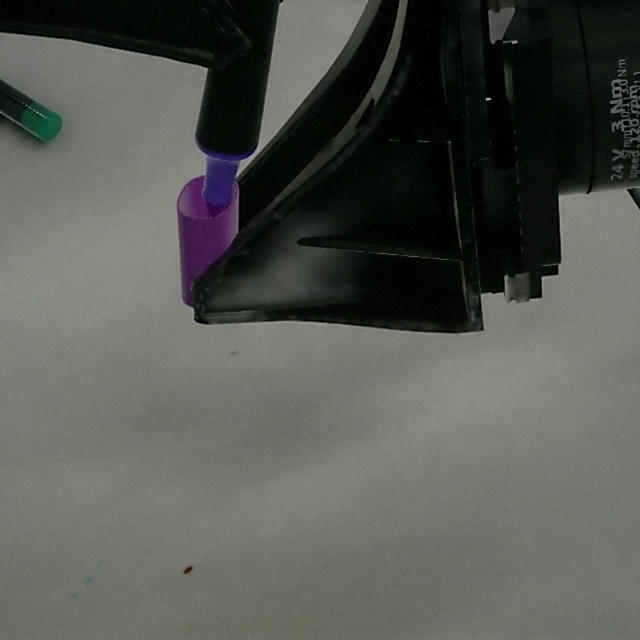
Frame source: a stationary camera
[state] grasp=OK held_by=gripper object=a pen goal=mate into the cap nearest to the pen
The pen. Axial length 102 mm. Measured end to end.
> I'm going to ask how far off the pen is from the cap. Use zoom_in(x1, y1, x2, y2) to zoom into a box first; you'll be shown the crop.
zoom_in(110, 90, 340, 320)
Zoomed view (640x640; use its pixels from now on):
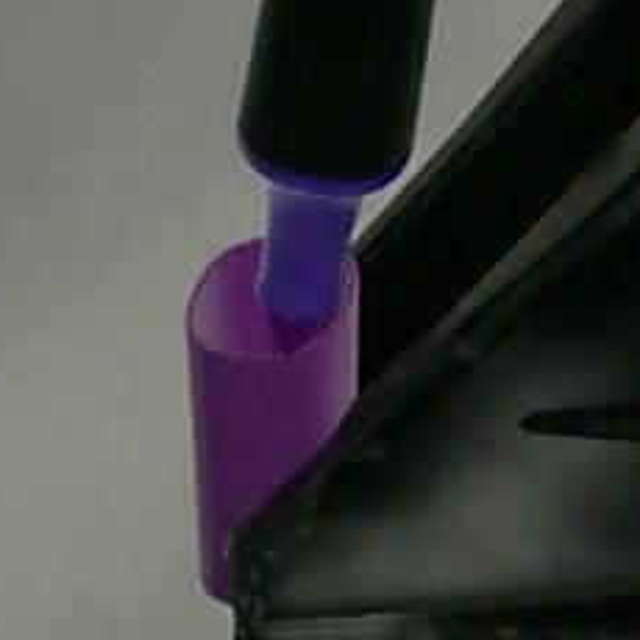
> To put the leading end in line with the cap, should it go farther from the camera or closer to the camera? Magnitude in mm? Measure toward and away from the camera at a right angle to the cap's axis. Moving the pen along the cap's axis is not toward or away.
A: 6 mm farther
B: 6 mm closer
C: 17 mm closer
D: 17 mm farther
D
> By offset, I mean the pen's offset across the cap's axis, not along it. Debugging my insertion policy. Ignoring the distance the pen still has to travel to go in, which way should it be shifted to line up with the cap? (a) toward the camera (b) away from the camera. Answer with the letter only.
b
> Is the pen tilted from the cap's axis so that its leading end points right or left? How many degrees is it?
10 degrees left
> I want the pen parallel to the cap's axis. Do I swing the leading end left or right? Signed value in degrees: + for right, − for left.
10
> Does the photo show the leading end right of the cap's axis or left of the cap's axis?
Right
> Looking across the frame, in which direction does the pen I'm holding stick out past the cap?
To the right.
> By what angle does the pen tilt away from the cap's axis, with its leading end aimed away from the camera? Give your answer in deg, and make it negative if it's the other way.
3
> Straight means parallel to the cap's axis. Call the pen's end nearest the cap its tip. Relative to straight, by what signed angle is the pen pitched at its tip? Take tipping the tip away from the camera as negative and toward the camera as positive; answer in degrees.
-3°
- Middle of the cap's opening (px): (271, 295)
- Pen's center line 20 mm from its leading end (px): (317, 179)
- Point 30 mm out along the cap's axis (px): (264, 24)
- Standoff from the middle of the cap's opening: 2 mm
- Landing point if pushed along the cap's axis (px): (287, 377)
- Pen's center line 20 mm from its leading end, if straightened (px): (282, 172)
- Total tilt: 10 degrees
